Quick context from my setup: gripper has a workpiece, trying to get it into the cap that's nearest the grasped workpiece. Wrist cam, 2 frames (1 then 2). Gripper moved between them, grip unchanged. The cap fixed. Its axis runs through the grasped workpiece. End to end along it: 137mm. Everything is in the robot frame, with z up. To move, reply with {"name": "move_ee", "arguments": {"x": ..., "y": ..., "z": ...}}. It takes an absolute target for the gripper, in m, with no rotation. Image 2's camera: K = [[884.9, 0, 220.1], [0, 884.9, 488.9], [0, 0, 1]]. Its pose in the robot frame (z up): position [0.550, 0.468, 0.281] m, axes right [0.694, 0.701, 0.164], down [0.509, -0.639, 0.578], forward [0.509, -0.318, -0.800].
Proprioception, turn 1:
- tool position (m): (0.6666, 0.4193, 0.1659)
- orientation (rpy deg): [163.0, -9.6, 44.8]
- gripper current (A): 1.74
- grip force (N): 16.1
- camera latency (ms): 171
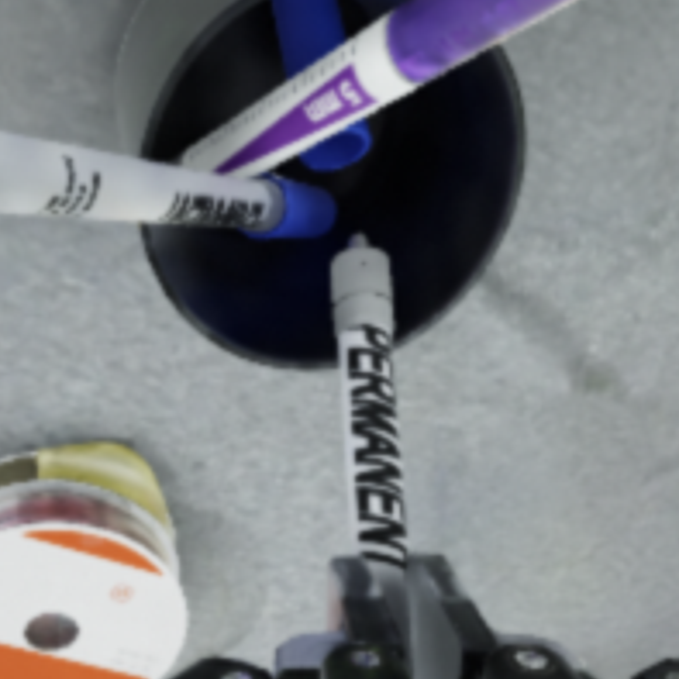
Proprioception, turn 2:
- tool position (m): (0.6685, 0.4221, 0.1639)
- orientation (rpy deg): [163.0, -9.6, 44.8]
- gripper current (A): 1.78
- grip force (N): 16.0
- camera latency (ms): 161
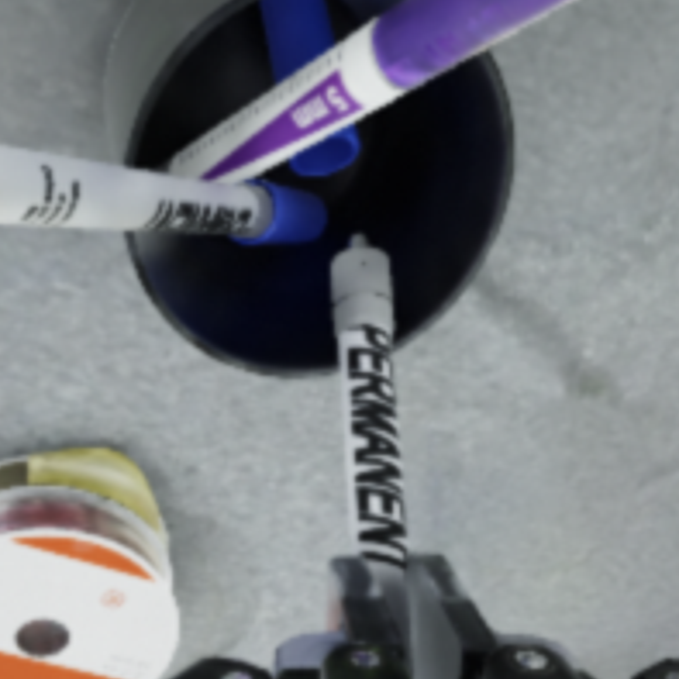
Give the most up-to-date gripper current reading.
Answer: 1.78 A
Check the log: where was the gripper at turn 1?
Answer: (0.6666, 0.4193, 0.1659)
